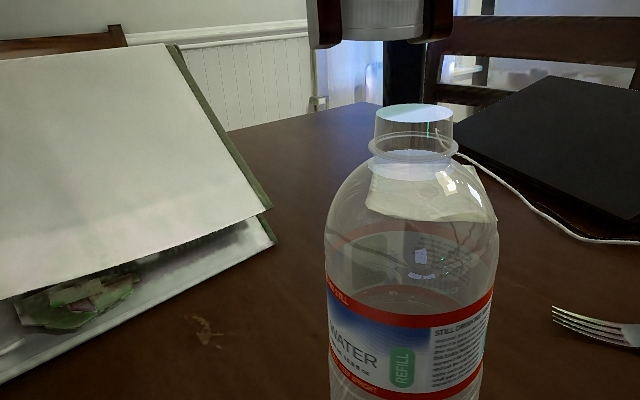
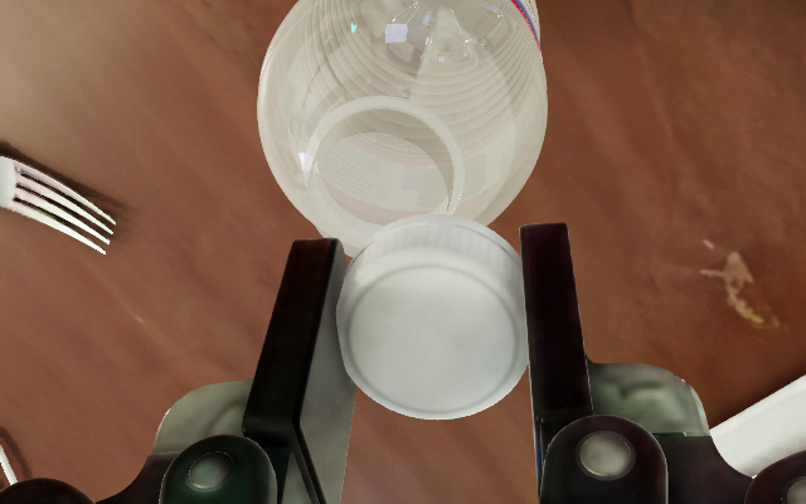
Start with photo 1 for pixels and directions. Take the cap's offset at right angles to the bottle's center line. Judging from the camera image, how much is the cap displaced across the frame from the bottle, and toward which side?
12.7 mm toward the left

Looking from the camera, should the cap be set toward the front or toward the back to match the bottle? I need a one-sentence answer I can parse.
It should be set toward the front.

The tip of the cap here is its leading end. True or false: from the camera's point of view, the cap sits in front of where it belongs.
False

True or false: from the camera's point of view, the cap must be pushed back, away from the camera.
False

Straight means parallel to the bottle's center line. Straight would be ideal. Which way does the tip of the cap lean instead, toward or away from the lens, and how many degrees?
Away from the lens, 2.1°
